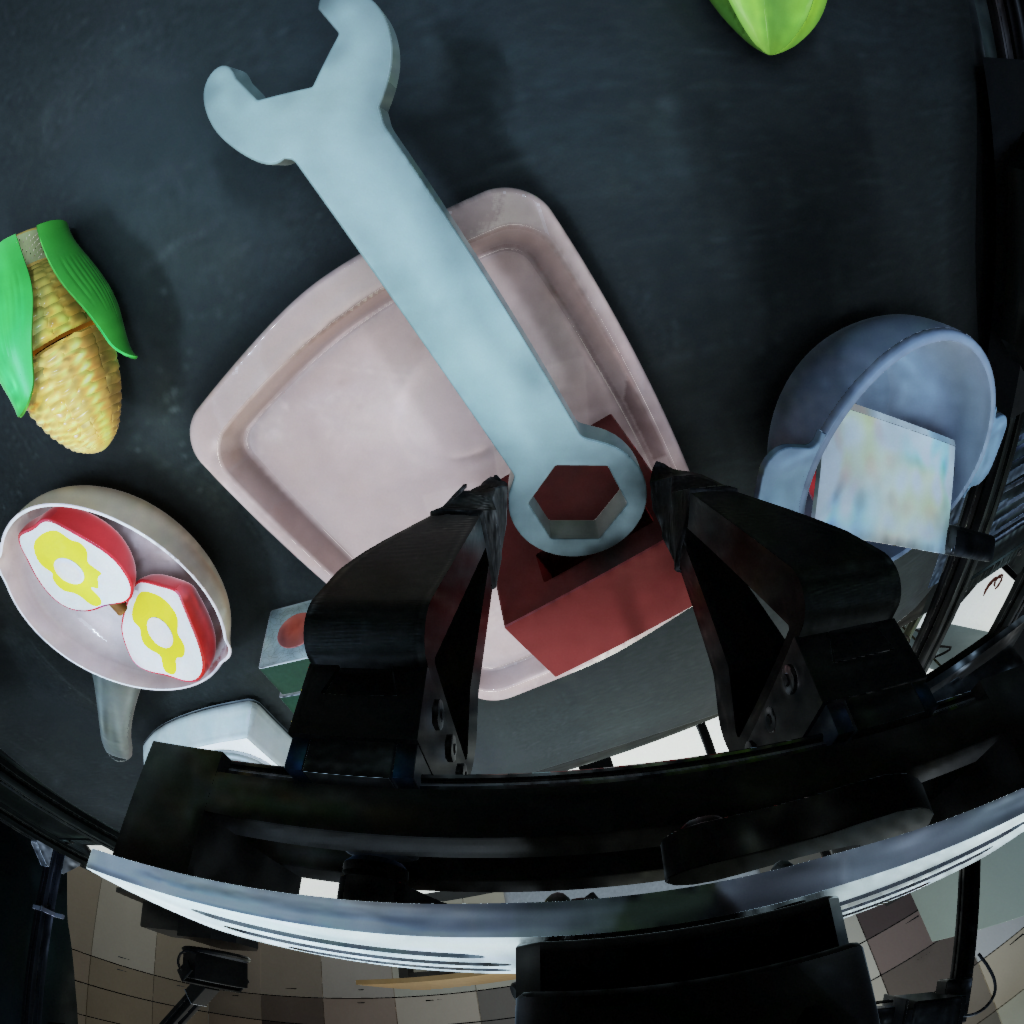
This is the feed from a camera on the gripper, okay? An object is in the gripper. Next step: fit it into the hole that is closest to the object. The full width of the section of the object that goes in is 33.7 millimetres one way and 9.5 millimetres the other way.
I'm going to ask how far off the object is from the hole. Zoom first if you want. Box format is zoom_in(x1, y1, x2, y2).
zoom_in(280, 90, 830, 640)
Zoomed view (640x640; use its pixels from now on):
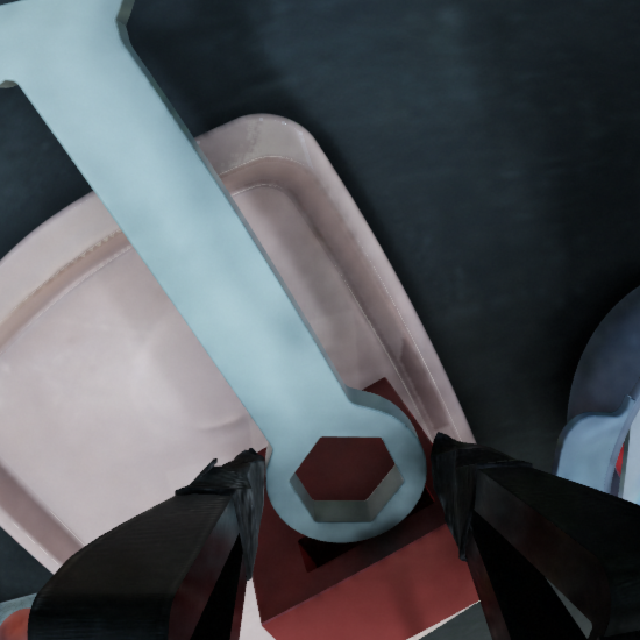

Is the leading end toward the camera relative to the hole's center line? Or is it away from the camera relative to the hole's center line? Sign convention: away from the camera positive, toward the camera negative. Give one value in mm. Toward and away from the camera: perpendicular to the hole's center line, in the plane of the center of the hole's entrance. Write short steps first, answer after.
Leading end at (378, 523), hole at (363, 522)
Gap along the axis ≈ 0.7 mm
Pushed straight in, it lands at (379, 525)
Its miss has a component of 11.0 px toward the camera
Scale that way ≈ 2.65 px/mm
Offset = 11.0 / 2.65 = 4.2 mm
=> -4.2

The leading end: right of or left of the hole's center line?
right

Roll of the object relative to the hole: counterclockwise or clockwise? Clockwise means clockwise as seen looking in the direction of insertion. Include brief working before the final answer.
Across its leading end, its midline runs from (352, 535) to (404, 511)
Matched to the hole, that would run from (352, 537) to (403, 509)
So it's rolled about 6° clockwise
=> clockwise

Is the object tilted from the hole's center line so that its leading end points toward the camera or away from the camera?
toward

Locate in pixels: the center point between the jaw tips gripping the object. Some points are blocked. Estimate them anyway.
(344, 455)

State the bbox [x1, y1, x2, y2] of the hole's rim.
[297, 472, 435, 573]

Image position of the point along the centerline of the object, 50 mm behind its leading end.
(279, 363)

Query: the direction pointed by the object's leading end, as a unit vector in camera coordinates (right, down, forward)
[0.51, 0.71, 0.49]

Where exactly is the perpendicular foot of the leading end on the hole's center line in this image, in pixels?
(362, 520)

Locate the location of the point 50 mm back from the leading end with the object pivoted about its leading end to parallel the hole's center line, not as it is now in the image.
(279, 374)

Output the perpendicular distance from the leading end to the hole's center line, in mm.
5.0 mm
